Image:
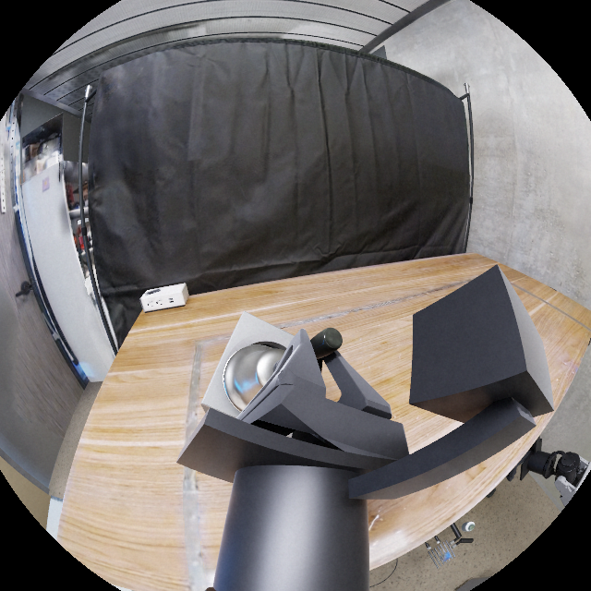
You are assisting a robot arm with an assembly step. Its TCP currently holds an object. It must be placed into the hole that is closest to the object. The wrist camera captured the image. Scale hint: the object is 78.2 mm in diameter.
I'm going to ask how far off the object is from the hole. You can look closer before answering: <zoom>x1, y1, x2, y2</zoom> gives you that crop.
<zoom>200, 260, 380, 440</zoom>
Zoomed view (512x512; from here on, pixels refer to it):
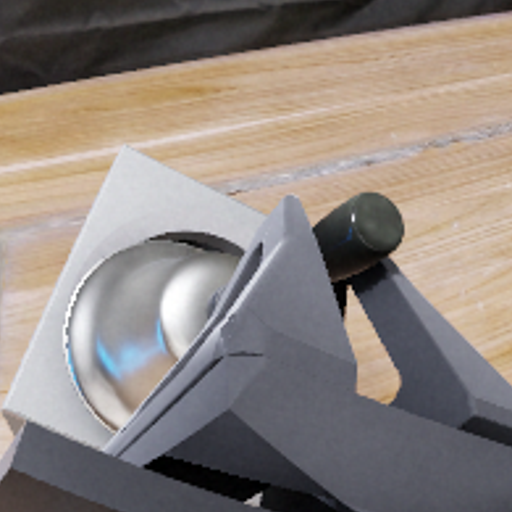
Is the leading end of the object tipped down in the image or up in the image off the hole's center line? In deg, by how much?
down, 2°
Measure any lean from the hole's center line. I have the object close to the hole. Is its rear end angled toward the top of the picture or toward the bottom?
Top
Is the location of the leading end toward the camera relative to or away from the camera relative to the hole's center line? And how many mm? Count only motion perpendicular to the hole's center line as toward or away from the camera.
toward, 13 mm
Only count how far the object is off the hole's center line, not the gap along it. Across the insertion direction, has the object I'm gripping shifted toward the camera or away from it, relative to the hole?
It has shifted toward the camera.
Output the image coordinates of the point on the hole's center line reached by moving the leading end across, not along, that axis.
(201, 329)
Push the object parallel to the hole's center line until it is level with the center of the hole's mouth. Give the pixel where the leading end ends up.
(166, 347)
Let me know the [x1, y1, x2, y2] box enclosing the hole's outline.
[91, 230, 292, 437]
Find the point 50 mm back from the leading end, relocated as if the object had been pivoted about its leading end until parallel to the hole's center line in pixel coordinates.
(218, 323)
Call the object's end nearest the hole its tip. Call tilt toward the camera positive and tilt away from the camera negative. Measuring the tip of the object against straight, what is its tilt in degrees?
+4°
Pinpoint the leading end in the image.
(171, 345)
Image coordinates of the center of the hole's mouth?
(196, 332)
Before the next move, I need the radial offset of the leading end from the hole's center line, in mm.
13 mm
